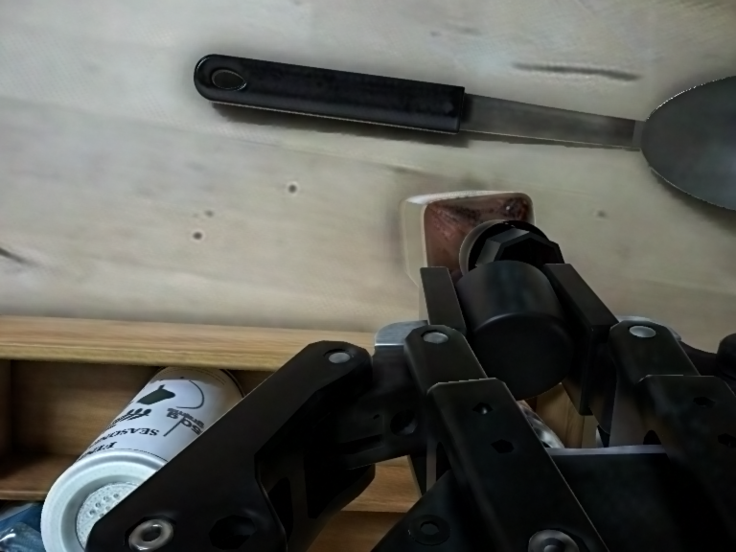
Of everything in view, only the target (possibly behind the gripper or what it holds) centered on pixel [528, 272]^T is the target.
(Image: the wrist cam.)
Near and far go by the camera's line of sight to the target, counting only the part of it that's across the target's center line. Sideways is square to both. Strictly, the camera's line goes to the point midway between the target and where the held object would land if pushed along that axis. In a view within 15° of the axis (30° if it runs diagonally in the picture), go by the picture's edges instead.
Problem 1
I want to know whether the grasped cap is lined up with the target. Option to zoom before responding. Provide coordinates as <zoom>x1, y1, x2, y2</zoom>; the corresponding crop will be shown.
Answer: <zoom>350, 180, 670, 500</zoom>
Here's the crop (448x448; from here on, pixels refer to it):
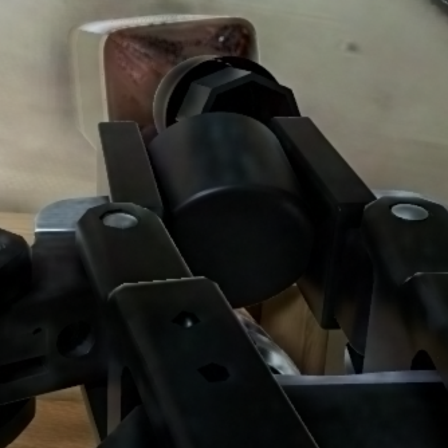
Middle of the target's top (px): (249, 128)
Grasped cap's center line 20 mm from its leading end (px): (233, 252)
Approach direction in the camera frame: [-0.06, -0.14, 0.99]
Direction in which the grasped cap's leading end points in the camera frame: [-0.03, -0.59, 0.81]
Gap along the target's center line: 15 mm
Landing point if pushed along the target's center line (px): (189, 159)
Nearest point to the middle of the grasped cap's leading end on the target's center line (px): (275, 140)
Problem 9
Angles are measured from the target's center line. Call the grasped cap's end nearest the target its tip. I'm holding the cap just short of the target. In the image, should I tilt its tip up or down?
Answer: Down
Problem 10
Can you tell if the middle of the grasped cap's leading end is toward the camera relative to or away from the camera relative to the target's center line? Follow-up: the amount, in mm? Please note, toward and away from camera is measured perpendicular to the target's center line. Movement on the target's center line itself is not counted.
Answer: Toward, 7 mm
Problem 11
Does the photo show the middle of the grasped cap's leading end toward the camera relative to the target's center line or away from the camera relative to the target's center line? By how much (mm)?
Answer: Toward, 7 mm
